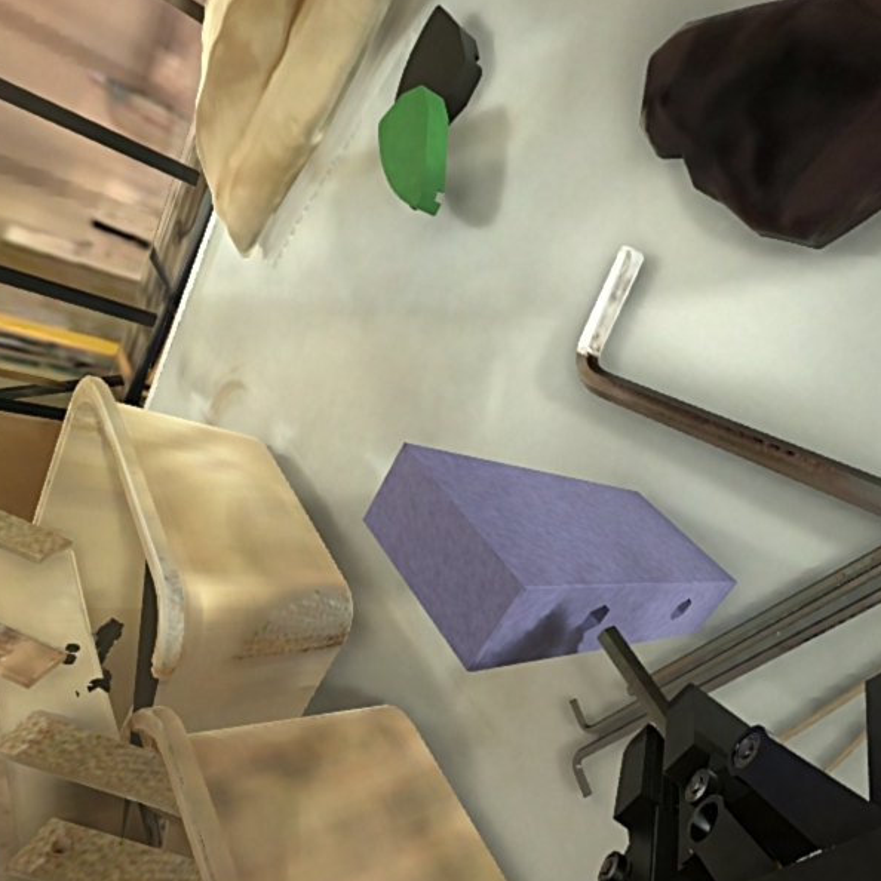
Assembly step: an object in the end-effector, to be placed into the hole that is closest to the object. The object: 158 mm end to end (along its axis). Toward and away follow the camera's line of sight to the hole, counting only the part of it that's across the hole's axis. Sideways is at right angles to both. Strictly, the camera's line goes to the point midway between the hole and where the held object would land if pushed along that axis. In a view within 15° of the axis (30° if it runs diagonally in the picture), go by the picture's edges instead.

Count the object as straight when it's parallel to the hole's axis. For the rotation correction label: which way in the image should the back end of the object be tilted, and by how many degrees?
Right, 6°
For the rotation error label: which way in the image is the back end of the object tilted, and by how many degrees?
Left, 6°
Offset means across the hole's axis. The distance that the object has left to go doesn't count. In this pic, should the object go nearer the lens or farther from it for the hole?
Farther
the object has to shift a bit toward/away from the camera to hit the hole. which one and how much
away, 6.0 mm
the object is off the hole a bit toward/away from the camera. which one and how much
toward, 6.0 mm
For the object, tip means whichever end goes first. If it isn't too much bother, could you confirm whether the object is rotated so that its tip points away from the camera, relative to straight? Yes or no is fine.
Yes
